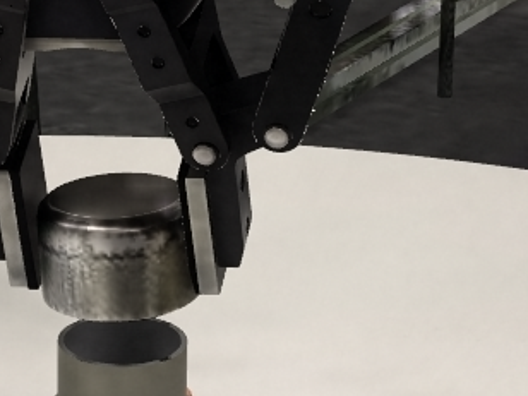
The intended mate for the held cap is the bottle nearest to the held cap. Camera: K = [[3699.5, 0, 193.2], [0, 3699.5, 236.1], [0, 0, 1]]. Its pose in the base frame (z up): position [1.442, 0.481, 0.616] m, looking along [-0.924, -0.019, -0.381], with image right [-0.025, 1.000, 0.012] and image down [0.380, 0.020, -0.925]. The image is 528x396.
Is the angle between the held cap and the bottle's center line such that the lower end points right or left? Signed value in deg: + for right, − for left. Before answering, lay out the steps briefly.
Lower end at [123, 296]
20 mm back along its center line: [117, 219]
If it were straight, that would be at [123, 220]
The difference has a component of 5.5 px left
At about 4.12 px/mm, that's 5.5 / 4.12 = 1.3 mm
Its top leans asin(1.3 / 20) = 4° that way, so its lower end points right
Answer: 4
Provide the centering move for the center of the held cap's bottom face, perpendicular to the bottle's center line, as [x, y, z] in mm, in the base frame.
[0.0, -0.1, 0.0]
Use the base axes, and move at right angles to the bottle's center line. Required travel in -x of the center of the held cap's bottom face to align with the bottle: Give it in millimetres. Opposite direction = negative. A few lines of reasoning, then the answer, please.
Move right ≈ -0.1 mm, along [-0.04, 1.00, 0.00]
Move away from the camera ≈ 0.0 mm, along [-1.00, -0.04, 0.00]
x: -0.1 × -0.04 + 0.0 × -1.0 = 0.0 mm
Answer: 0.0
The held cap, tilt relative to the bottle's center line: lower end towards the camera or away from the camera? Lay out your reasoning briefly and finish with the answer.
Lower end at [123, 296]
20 mm back along its center line: [117, 219]
If it were straight, that would be at [123, 220]
The difference has a component of 0.8 px away from the camera
At about 1.55 px/mm, that's 0.8 / 1.55 = 0.5 mm
Its top leans asin(0.5 / 20) = 1° that way, so its lower end points towards the camera
Answer: Towards
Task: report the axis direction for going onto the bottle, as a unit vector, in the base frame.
[0.00, 0.00, -1.00]
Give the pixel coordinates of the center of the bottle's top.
[122, 339]
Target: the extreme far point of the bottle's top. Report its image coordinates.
[122, 313]
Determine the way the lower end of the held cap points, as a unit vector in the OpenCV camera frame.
[0.05, 0.93, 0.36]
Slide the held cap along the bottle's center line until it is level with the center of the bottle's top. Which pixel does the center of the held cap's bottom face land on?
[122, 339]
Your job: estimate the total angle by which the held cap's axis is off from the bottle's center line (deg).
4
